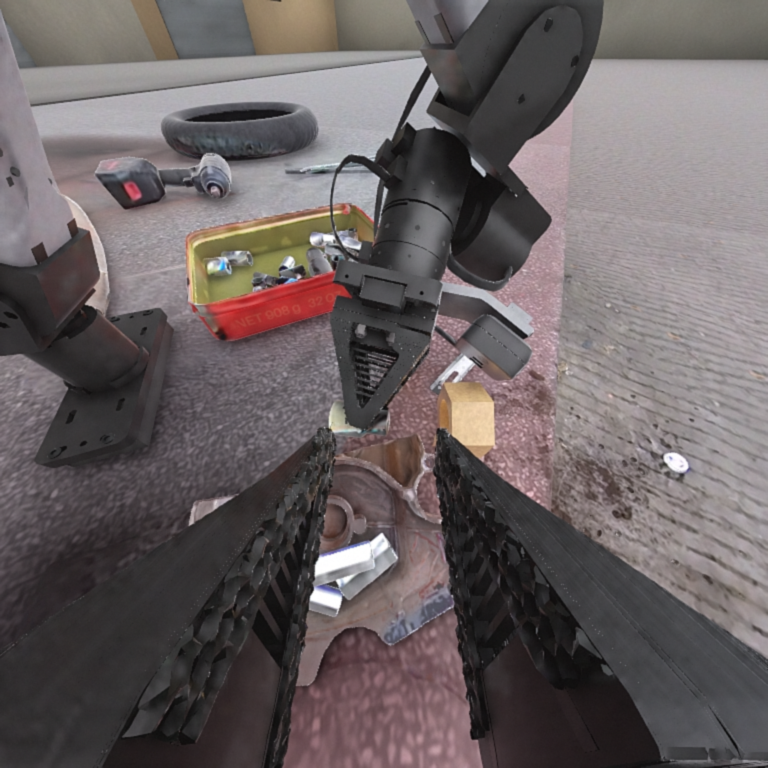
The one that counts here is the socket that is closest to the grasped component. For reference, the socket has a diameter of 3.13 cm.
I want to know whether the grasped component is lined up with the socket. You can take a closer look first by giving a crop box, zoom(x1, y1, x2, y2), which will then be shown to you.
zoom(300, 330, 470, 500)
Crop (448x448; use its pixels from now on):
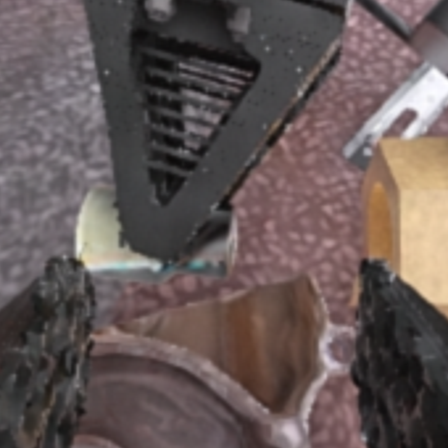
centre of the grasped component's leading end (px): (232, 245)
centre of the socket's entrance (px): (379, 237)
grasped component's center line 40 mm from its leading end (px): (100, 230)
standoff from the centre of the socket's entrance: 42.5 mm
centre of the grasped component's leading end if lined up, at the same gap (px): (232, 237)
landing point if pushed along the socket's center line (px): (379, 245)

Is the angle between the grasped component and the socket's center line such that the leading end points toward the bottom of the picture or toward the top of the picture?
down

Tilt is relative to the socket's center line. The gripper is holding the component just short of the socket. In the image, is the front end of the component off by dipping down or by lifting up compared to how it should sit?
down

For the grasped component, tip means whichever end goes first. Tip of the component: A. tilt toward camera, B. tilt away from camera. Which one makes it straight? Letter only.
B

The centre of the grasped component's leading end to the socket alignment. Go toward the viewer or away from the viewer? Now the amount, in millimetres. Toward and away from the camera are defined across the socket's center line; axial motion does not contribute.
Unclear from this view: somewhere between 13.0 mm toward and 2.0 mm away. I'd look again from closer, or from another side.
